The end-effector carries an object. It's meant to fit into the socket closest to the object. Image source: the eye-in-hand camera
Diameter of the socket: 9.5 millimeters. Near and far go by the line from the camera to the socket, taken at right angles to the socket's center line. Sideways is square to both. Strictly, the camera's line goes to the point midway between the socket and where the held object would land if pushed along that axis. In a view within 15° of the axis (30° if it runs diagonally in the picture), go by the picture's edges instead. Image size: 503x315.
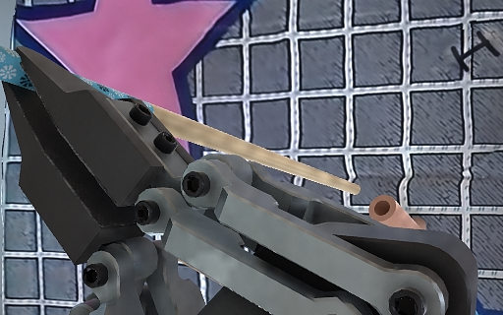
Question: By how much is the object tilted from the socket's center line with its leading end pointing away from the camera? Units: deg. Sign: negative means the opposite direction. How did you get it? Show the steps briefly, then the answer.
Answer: Leading end at [356, 189]
50 mm back along its center line: [311, 173]
If it were straight, that would be at [313, 146]
The difference has a component of 15.1 px closer to the camera
At about 1.47 px/mm, that's 15.1 / 1.47 = 10.3 mm
Its tail end leans asin(10.3 / 50) = 12° that way, so its leading end points farther from the camera
So: 12

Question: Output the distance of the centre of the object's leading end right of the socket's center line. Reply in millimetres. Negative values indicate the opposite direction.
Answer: -3.0

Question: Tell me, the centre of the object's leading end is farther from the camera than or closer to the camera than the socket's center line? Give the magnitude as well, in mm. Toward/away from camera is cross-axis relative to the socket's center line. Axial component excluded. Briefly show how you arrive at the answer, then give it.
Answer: Leading end at [356, 189], socket at [382, 207]
Gap along the axis ≈ 18.6 mm
Pushed straight in, it lands at [370, 203]
Its miss has a component of 11.2 px farther from the camera
Scale that way ≈ 1.44 px/mm
Offset = 11.2 / 1.44 = 7.8 mm
So: 7.8 mm farther

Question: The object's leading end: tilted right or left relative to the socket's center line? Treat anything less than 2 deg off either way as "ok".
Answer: Right

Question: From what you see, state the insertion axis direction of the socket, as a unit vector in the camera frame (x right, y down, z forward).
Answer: [0.57, 0.48, 0.67]

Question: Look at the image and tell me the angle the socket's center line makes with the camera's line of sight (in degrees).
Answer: 34

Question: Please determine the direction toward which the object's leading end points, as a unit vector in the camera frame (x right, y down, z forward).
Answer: [0.60, 0.21, 0.77]
